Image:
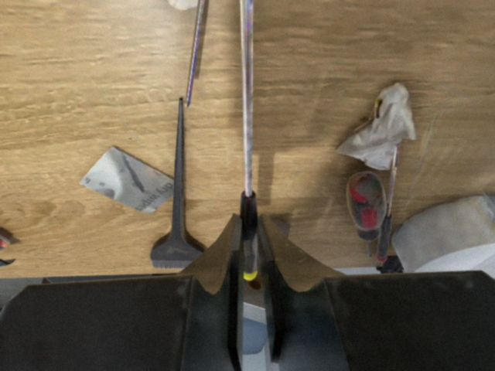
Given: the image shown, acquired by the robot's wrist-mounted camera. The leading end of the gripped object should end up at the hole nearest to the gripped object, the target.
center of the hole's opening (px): [256, 281]
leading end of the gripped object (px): [249, 273]
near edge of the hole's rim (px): [253, 288]
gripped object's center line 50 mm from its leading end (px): [248, 236]
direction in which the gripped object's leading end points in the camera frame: [0.01, 0.64, 0.77]
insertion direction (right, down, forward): [-0.12, 0.63, 0.76]
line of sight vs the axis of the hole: 23°
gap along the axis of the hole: 8.3 mm
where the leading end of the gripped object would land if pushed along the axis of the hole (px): [247, 278]
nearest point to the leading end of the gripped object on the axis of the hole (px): [258, 276]
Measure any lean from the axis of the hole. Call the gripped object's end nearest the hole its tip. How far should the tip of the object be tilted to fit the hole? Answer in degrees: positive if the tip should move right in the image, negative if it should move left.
-7°
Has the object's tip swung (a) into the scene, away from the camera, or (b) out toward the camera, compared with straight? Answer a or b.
a
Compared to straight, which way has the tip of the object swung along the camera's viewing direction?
Away from the camera
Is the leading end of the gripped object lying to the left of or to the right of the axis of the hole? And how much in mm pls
left, 6.1 mm
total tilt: 7°
